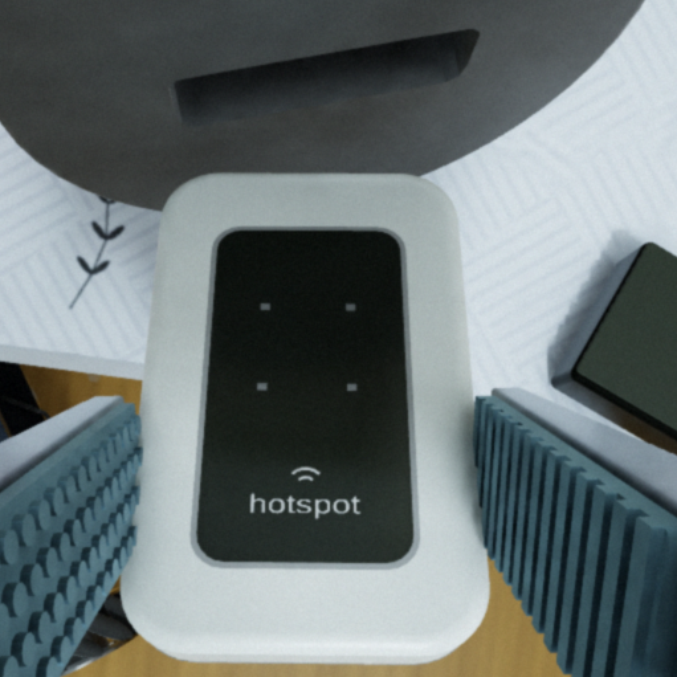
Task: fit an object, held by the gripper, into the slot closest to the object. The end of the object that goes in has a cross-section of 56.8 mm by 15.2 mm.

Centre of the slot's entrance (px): (323, 80)
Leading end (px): (309, 195)
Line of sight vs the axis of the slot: 61 deg
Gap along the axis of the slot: 17.0 mm
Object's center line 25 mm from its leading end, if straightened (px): (333, 316)
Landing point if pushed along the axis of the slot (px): (293, 111)

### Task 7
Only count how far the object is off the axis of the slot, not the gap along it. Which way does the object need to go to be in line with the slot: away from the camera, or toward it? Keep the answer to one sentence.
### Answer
It needs to go toward the camera.

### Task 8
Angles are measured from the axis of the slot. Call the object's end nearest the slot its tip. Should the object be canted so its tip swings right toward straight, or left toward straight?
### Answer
Left

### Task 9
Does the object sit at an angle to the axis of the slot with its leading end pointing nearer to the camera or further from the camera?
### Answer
Further

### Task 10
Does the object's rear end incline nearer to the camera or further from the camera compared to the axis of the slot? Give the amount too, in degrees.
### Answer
Nearer, 23 deg
